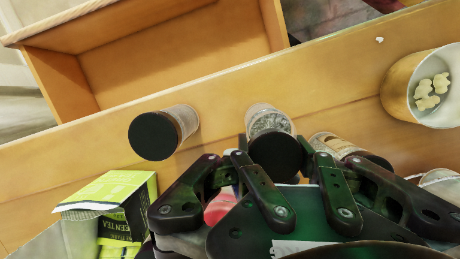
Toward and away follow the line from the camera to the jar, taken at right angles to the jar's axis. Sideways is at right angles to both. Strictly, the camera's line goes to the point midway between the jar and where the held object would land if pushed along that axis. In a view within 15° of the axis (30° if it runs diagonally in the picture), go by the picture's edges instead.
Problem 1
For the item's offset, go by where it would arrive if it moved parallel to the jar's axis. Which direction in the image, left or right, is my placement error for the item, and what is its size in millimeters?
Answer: Left, 8.0 mm
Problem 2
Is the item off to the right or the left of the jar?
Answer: It's off to the left.
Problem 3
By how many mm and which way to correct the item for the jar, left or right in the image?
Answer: 8.0 mm right
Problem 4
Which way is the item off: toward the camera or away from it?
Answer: Away from the camera, 12.1 mm.
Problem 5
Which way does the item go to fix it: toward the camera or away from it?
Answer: Toward the camera, 12.1 mm.
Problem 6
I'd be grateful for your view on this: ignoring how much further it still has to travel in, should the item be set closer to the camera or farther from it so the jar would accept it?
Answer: closer
